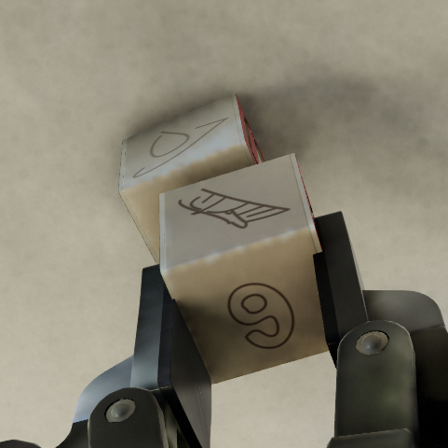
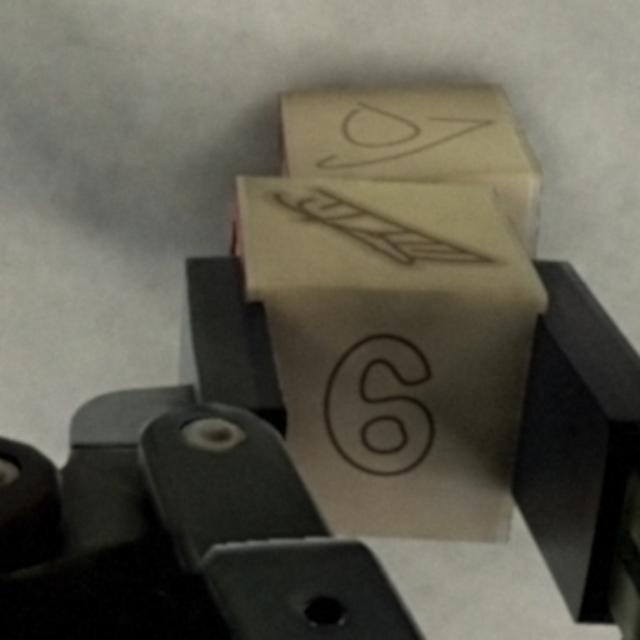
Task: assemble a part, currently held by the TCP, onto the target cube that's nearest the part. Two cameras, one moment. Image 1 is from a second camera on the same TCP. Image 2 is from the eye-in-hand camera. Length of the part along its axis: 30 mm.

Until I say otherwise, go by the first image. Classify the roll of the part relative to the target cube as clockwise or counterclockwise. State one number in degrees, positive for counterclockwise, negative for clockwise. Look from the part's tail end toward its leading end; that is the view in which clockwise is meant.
-5
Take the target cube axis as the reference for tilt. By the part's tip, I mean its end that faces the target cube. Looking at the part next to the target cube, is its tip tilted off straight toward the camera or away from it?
Its tip is tilted off toward the camera.
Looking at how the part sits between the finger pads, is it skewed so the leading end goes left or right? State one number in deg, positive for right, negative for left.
-3
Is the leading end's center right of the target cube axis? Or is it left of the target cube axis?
Right
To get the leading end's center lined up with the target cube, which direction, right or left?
Left
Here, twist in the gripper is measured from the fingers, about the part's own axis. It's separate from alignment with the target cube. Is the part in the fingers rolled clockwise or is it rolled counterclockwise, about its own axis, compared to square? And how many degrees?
Clockwise, 1°
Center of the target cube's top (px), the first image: (208, 222)
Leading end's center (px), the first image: (246, 229)
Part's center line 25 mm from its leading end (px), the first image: (257, 296)
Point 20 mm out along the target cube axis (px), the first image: (212, 267)
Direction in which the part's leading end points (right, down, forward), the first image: [-0.10, -0.54, 0.83]
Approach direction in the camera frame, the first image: [-0.10, -0.49, 0.87]
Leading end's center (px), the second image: (350, 293)
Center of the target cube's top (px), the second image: (410, 286)
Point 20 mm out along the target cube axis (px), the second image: (432, 373)
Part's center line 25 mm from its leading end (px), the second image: (375, 397)
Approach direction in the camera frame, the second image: [0.08, -0.48, 0.88]
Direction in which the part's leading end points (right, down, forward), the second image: [0.06, -0.42, 0.91]
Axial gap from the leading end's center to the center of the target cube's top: 5.6 mm
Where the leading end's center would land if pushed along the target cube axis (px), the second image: (346, 271)
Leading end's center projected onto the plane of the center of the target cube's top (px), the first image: (244, 217)
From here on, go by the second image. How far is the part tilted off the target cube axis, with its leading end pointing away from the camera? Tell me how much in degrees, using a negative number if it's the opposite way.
3
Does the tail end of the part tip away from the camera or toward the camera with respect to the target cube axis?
Toward
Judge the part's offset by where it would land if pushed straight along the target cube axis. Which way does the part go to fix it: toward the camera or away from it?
Away from the camera, 3.9 mm.
